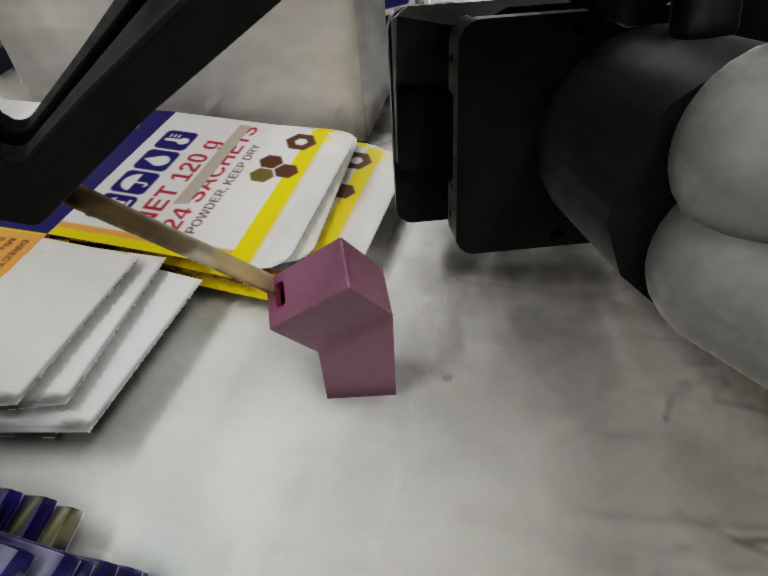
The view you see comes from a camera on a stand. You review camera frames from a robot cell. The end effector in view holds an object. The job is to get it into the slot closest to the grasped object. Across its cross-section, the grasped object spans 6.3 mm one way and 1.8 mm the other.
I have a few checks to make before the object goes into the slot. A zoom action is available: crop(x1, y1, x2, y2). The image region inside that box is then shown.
crop(190, 210, 320, 340)
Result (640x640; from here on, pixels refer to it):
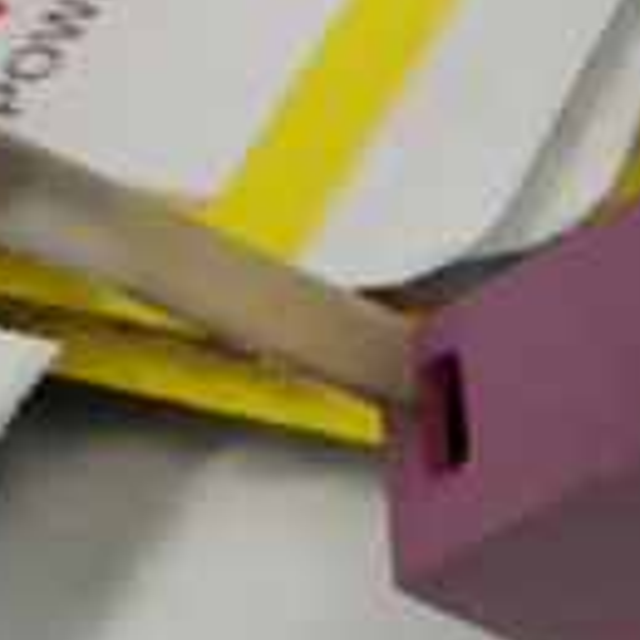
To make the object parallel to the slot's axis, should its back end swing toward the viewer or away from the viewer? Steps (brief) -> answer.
If it were straight, the object would be seen about 51° from end-on
It's seen about 57° from end-on
Its back end leans 57 - 51 = 6° away from the viewer, so its leading end points toward the viewer
Answer: Toward
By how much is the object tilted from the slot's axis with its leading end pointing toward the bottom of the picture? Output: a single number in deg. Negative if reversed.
-4
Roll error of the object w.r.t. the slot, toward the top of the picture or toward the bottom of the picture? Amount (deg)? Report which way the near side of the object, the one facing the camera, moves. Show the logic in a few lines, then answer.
Across its leading end, its midline runs from (392, 375) to (414, 359)
Matched to the slot, that would run from (392, 375) to (414, 360)
So it's rolled about 1° toward the top of the picture
Answer: 1° up
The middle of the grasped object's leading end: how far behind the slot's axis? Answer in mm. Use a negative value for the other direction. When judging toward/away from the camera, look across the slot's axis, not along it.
4.0
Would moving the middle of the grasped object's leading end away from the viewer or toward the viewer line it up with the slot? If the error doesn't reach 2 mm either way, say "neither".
Toward
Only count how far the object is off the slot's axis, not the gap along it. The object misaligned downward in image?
No
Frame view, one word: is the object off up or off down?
up
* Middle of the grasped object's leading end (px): (403, 367)
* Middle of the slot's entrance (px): (442, 414)
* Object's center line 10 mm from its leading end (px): (253, 299)
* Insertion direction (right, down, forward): [0.54, 0.38, 0.75]
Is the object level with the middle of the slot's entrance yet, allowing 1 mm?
Yes
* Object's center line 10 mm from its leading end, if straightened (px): (268, 292)
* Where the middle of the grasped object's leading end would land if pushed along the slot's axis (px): (412, 372)
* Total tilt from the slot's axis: 7°
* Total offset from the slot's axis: 4.1 mm
